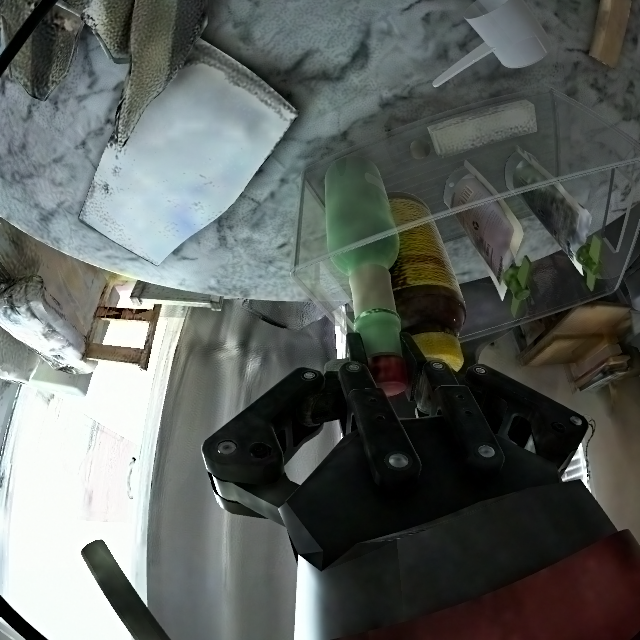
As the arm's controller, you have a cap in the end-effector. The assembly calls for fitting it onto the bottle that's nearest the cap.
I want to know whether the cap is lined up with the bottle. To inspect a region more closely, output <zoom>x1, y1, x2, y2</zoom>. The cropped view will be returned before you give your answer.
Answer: <zoom>330, 310, 430, 410</zoom>
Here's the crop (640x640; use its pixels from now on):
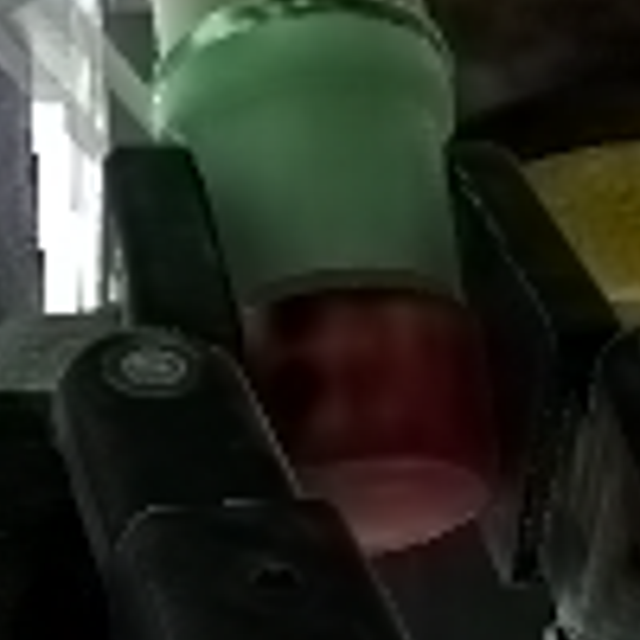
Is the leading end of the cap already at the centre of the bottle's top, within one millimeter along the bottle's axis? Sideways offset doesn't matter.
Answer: no
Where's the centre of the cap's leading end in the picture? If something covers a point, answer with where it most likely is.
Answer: [332, 353]
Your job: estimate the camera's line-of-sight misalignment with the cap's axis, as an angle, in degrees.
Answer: 65 degrees
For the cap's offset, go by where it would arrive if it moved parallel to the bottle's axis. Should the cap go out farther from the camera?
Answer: Yes
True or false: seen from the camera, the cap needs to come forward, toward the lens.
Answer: False
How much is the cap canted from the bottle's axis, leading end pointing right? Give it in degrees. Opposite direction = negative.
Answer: 0
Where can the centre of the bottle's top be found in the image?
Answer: [333, 332]
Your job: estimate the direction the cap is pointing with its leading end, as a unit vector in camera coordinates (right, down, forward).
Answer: [-0.02, -0.83, 0.56]
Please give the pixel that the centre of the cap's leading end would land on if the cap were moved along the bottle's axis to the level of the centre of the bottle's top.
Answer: [328, 320]
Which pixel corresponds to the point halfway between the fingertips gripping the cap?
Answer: [294, 240]
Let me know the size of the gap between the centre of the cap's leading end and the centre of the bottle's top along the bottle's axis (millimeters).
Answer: 2.9 mm
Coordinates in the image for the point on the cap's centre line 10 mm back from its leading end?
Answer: [347, 470]
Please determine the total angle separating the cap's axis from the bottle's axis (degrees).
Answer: 1 degree
